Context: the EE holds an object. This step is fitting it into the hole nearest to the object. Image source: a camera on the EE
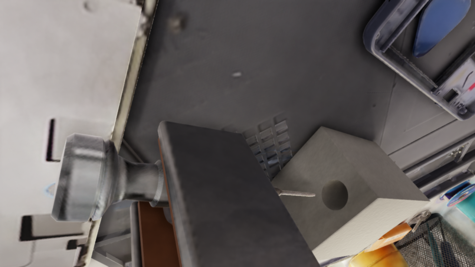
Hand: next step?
Tilt the object's back end 7° toward the viewer, pivoting on its leading end. Move the object 0.6 mm toward the top of the picture and 4.7 mm away from the viewer. Then push it straight in.
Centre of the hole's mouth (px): (334, 194)
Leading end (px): (314, 194)
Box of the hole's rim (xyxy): [321, 179, 348, 210]
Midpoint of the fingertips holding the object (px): (185, 173)
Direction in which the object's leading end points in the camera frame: [0.84, 0.17, 0.51]
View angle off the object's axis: 43°
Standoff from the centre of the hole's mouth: 21.4 mm
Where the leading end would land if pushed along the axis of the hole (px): (343, 196)
